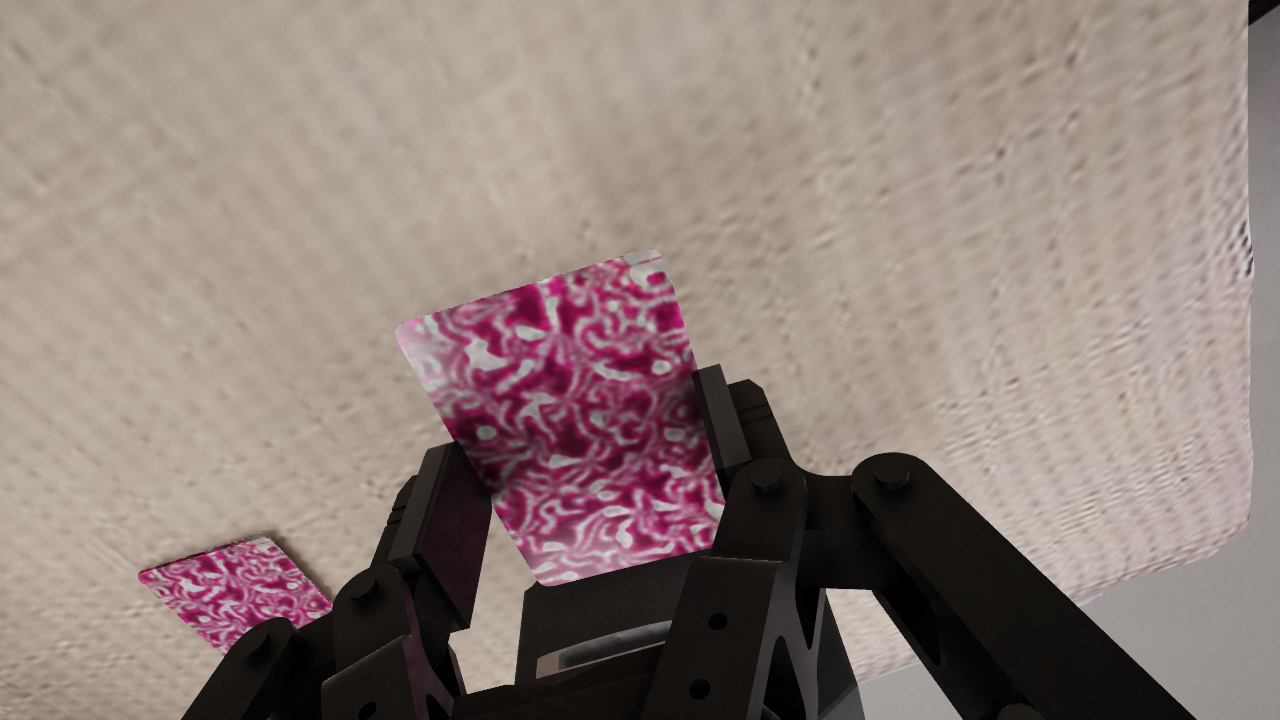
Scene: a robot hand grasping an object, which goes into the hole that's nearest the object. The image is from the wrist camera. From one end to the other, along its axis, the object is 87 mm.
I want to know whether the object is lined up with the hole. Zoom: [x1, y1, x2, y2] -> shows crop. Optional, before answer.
[310, 80, 930, 700]
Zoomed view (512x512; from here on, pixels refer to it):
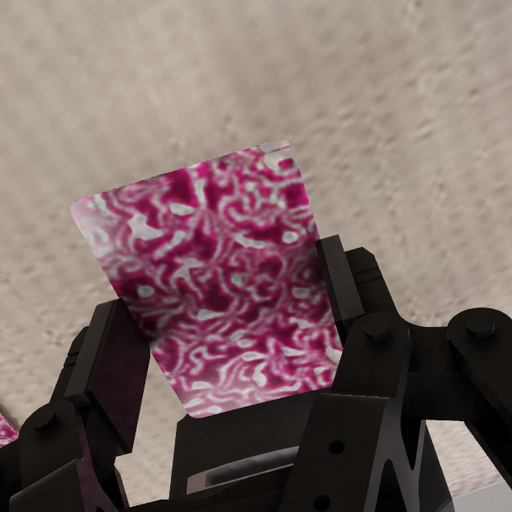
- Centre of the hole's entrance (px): [294, 454]
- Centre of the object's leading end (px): [275, 399]
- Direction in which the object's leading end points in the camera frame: [0.29, 0.80, 0.53]
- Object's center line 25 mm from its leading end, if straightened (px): [252, 347]
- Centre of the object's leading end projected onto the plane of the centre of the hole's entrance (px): [293, 438]

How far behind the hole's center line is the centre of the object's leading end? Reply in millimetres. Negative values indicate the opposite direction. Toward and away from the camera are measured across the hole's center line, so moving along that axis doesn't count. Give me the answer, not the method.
5.7

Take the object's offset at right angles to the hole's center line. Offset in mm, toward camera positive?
-5.7 mm

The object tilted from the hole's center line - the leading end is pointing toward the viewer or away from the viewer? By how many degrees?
0.2° toward
